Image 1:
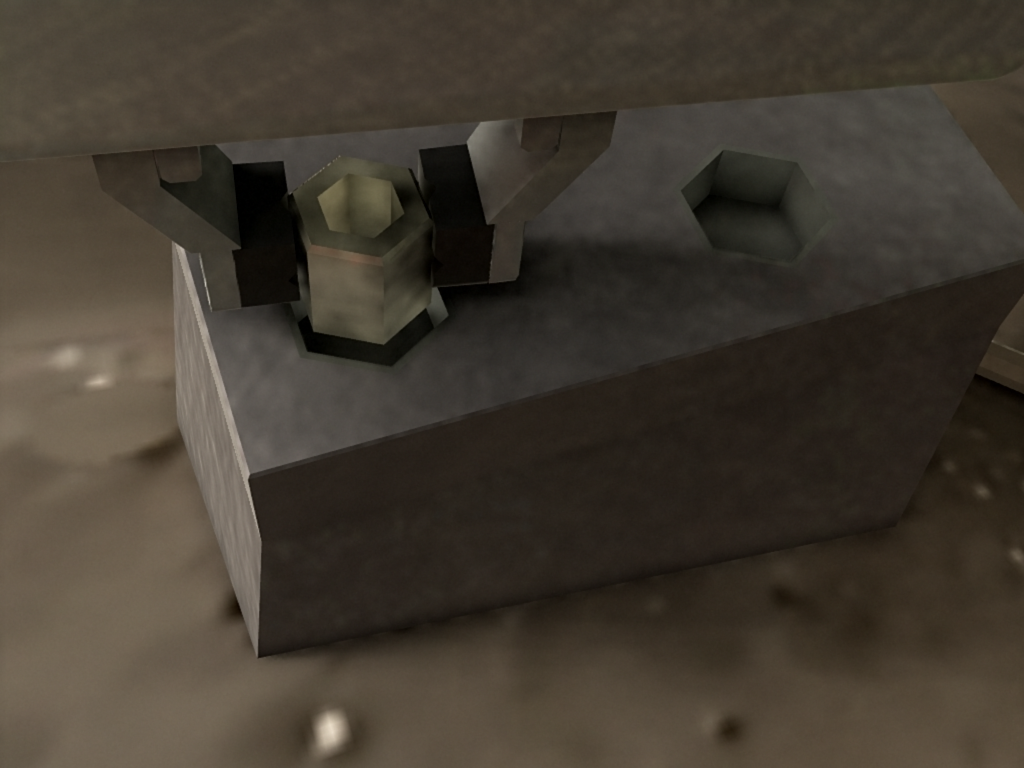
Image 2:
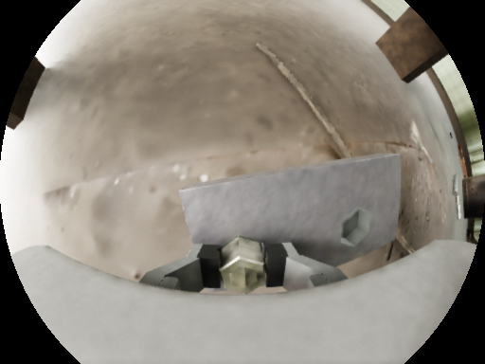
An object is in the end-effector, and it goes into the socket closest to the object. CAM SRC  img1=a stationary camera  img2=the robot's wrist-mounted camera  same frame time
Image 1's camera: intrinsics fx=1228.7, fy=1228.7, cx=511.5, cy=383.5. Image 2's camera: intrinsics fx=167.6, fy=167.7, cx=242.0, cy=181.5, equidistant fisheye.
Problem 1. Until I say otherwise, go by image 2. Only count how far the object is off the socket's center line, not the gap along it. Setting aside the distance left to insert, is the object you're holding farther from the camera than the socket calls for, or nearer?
Nearer
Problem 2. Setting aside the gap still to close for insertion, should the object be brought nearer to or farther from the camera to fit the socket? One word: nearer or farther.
farther
